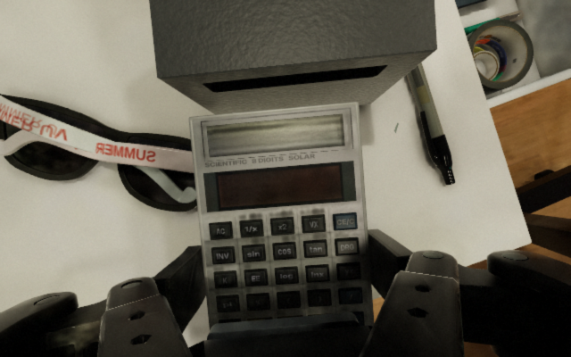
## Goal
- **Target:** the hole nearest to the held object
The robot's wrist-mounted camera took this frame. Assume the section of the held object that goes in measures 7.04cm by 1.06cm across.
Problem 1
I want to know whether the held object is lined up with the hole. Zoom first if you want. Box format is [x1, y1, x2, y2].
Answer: [180, 17, 520, 357]
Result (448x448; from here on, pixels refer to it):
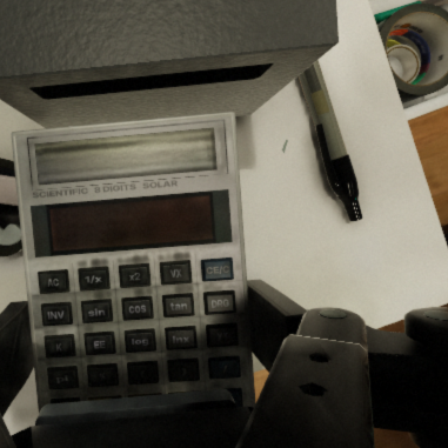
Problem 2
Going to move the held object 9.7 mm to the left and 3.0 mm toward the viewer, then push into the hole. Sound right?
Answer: No. That move goes the wrong way. Shift the held object 9.7 mm to the right and 3.0 mm toward the viewer. Then push it straight in.
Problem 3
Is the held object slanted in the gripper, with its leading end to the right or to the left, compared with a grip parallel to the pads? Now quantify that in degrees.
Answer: right, 0.1°
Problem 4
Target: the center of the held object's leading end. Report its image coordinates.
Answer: [122, 124]
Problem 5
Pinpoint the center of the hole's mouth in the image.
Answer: [149, 82]
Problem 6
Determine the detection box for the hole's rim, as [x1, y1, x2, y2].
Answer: [28, 63, 274, 99]
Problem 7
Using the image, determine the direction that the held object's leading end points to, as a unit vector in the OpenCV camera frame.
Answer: [-0.08, -1.00, -0.04]
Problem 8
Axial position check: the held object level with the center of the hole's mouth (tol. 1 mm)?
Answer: no
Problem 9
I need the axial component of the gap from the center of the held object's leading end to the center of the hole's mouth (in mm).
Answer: 11.5 mm
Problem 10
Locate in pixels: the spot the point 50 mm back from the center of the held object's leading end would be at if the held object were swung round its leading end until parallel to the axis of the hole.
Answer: [135, 276]
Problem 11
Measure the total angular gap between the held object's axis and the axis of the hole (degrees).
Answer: 0.3°
